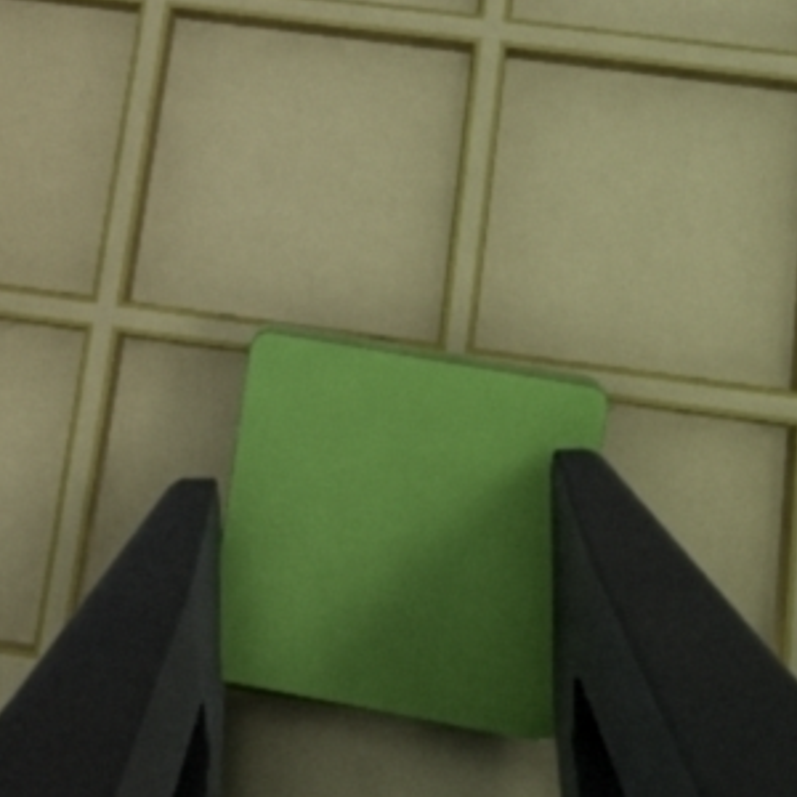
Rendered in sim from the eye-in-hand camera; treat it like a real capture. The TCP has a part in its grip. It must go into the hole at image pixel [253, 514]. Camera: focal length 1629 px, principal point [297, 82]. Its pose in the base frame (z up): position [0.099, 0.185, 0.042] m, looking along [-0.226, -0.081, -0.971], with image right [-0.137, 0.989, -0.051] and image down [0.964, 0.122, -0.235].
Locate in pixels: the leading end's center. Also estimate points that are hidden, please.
[404, 519]
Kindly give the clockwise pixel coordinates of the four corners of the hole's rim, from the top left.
[117, 332], [436, 376], [397, 707], [65, 656]
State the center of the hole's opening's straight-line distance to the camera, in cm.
13.6 cm
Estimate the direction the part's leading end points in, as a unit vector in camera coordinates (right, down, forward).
[0.11, -0.02, 0.99]
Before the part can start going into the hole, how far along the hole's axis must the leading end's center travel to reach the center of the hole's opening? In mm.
Unclear when looking along the axis: probably 3 to 17 mm. A side view would settle it.
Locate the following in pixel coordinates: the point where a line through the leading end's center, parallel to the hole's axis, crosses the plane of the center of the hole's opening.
[402, 514]
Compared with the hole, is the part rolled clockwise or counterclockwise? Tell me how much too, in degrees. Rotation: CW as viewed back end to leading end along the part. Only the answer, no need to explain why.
clockwise, 2 degrees
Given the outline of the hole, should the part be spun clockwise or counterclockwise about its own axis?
counterclockwise
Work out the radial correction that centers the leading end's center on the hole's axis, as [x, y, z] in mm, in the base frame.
[1.6, -11.9, 0.0]
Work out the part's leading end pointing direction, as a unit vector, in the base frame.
[-0.26, 0.02, -0.97]
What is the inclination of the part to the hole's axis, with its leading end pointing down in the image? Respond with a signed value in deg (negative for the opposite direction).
-15
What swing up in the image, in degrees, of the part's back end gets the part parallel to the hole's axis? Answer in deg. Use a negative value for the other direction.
15
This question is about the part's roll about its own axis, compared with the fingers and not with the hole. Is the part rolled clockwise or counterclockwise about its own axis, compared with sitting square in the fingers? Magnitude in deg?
clockwise, 9 degrees
